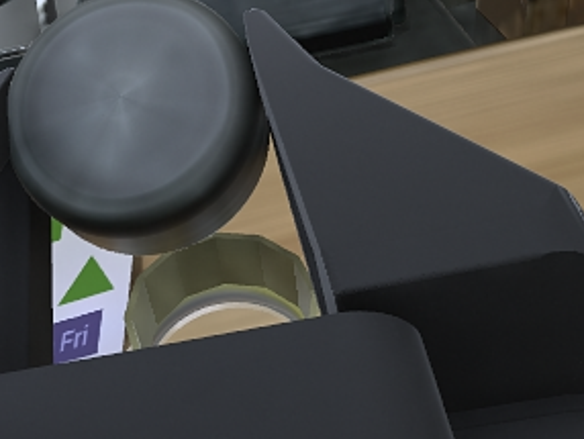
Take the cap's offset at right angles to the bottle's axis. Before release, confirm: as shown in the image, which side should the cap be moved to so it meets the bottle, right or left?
Right
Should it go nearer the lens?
Yes
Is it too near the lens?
No
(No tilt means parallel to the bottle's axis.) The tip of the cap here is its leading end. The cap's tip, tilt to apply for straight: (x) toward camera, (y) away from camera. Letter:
x
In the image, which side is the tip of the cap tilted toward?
Right
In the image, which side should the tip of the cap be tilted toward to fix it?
Left
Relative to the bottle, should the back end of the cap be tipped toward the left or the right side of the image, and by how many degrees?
Toward the right side, 8 degrees
